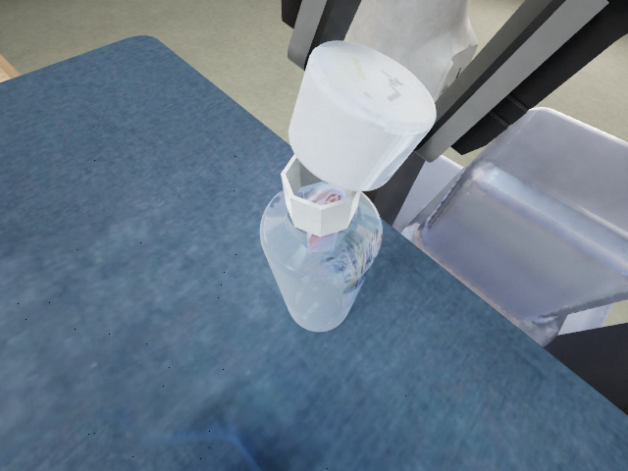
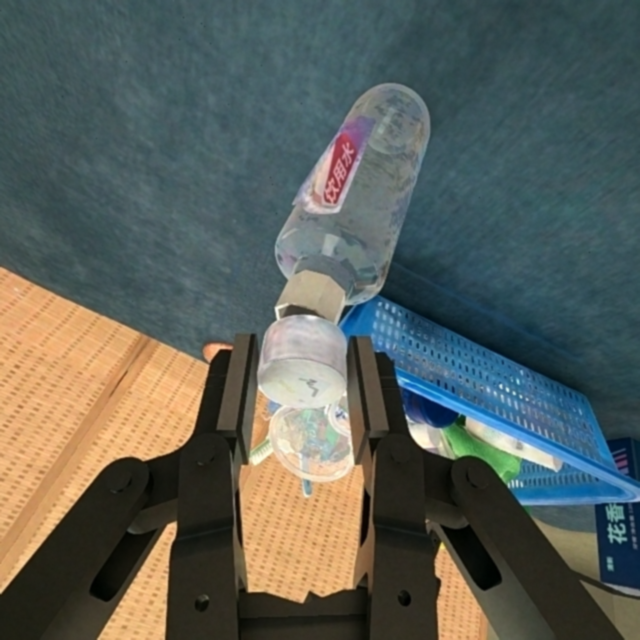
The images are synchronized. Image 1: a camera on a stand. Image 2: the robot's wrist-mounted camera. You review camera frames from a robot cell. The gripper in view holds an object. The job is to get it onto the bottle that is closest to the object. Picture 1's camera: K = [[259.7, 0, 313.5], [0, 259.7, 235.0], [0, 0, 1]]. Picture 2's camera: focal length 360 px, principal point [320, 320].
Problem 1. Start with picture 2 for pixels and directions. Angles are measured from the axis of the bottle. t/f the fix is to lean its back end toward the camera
false
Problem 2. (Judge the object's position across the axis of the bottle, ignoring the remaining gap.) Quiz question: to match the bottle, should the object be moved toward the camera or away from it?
Away from it
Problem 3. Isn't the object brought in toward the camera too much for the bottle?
Yes
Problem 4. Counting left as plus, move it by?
3.9 mm
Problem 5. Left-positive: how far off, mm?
-3.9 mm
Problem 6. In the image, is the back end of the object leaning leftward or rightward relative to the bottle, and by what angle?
Rightward, 13°
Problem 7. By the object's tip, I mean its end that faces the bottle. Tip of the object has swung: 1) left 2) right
1
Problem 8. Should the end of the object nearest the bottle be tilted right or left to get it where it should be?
right
